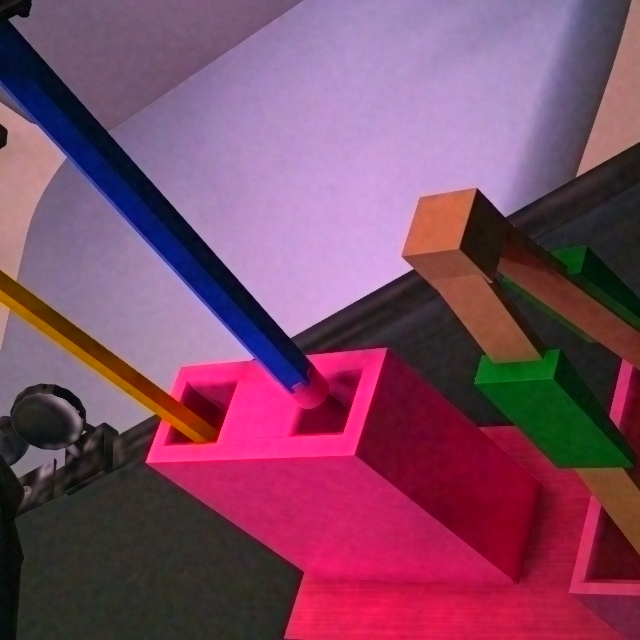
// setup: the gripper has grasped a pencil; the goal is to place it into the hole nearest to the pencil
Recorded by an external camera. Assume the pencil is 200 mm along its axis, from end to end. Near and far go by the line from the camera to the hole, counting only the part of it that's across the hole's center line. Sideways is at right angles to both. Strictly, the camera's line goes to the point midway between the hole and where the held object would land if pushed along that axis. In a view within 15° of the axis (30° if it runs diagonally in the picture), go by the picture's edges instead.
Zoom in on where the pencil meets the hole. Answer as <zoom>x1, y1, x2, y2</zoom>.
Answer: <zoom>230, 290, 400, 460</zoom>
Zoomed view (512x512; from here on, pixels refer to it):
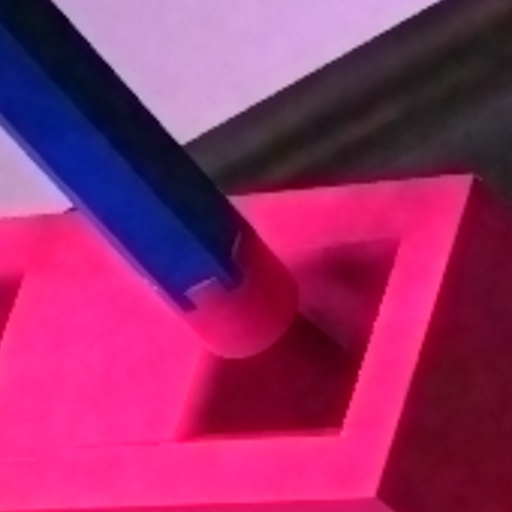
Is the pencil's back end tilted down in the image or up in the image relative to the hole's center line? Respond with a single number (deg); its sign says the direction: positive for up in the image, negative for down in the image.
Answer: 6
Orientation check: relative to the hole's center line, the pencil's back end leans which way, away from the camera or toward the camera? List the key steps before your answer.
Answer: Leading end at (253, 314)
30 mm back along its center line: (101, 147)
If it were straight, that would be at (52, 152)
The difference has a component of 30.0 px toward the camera
At about 6.72 px/mm, that's 30.0 / 6.72 = 4.5 mm
Its back end leans asin(4.5 / 30) = 9° that way, so its leading end points away from the camera
So: Toward
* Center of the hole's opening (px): (286, 340)
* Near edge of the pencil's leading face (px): (286, 342)
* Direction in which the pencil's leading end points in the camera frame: [0.45, 0.53, 0.72]
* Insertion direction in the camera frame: [0.60, 0.51, 0.62]
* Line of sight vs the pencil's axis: 42°
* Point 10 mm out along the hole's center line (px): (222, 288)
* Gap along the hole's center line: 5.1 mm
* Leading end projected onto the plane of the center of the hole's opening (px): (285, 341)
